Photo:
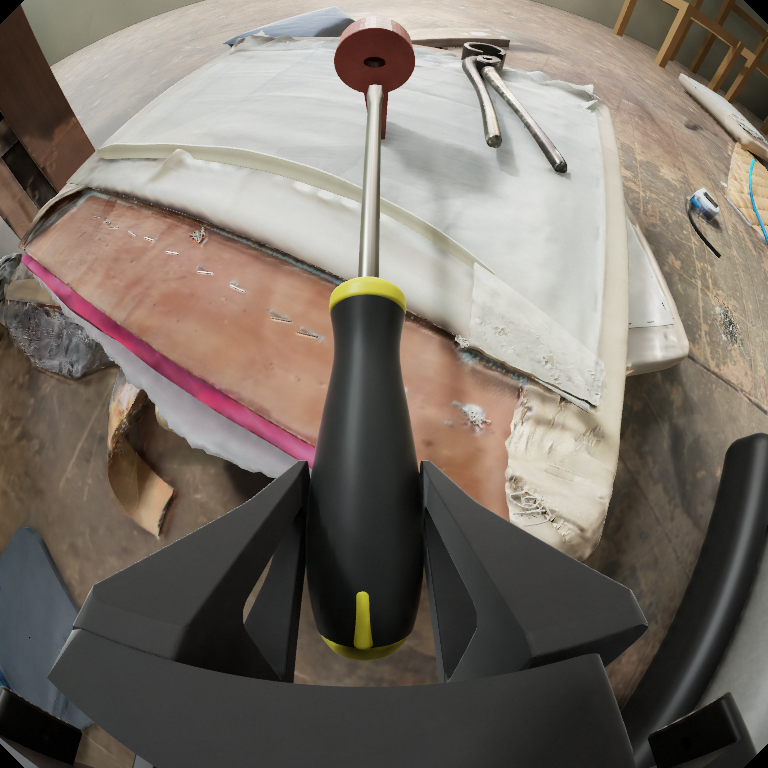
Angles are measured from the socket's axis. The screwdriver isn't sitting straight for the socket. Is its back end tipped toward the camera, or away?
Away
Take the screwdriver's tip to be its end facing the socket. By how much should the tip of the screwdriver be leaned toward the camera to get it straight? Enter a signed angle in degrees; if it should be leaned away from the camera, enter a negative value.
-2.3°
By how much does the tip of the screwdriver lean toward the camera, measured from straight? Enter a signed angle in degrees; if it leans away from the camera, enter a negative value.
2.3°
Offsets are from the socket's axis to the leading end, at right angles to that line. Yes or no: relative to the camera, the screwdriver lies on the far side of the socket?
Yes
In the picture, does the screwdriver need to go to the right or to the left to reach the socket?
It needs to go to the left.
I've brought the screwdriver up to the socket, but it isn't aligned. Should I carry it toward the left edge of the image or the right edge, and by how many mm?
The left edge, 1.1 mm
